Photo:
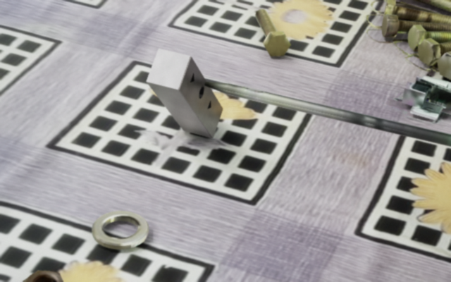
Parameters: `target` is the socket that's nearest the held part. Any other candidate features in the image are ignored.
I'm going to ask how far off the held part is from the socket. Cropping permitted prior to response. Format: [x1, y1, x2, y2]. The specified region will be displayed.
[170, 40, 270, 140]
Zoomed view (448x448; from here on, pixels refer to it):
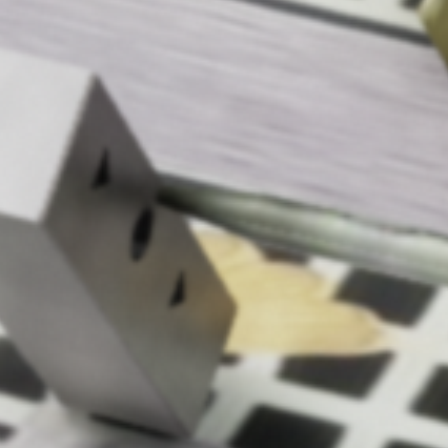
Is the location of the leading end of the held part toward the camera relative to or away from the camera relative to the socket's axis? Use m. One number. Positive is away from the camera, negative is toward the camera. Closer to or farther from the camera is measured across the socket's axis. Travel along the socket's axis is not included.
0.0012
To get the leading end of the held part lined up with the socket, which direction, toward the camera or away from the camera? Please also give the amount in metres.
Toward, 0.0012 m
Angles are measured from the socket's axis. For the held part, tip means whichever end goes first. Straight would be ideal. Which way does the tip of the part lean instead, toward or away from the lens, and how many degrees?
Away from the lens, 7°
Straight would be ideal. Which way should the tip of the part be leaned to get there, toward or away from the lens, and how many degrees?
Toward the lens, 7°
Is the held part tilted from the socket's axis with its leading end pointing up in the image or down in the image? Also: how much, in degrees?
0°
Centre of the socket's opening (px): (142, 234)
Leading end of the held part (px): (160, 194)
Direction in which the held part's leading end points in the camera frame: [-0.89, -0.23, 0.40]
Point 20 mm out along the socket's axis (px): (287, 270)
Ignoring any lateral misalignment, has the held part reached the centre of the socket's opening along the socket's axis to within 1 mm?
Yes
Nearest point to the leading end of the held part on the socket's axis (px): (146, 235)
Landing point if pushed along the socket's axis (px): (155, 193)
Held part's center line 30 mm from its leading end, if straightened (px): (378, 249)
